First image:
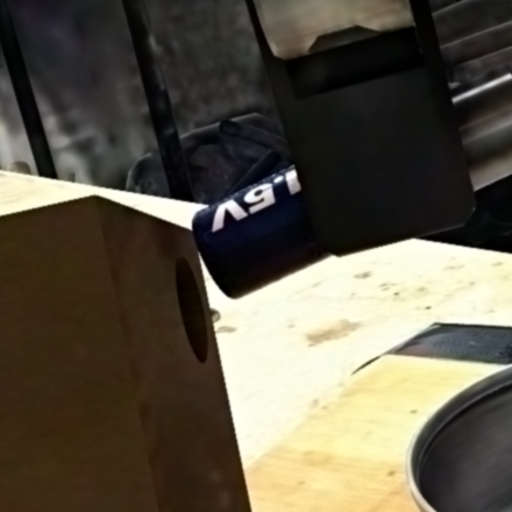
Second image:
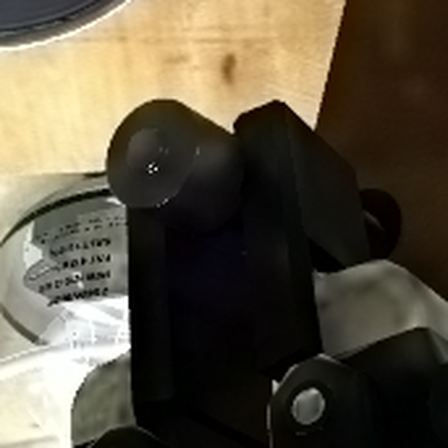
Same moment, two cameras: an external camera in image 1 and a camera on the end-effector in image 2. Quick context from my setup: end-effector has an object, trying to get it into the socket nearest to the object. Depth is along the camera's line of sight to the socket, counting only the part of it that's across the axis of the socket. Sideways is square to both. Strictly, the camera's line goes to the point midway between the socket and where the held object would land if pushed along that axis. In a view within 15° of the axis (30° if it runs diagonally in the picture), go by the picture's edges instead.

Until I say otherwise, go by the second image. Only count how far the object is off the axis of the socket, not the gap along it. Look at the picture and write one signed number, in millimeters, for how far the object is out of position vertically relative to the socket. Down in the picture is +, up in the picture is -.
+3 mm

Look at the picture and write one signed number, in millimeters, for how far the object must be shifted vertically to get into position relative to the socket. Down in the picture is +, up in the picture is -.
-3 mm

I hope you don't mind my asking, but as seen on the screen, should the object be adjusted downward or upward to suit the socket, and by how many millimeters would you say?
Upward, 3 mm

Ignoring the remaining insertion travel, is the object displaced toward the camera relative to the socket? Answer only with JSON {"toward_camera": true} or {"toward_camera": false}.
{"toward_camera": true}

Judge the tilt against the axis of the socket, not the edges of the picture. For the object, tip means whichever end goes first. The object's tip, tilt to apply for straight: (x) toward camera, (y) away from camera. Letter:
x

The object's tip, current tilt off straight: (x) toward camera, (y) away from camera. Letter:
y

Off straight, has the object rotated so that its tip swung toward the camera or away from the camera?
Away from the camera

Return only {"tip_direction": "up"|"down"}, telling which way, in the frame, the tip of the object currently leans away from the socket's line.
{"tip_direction": "up"}
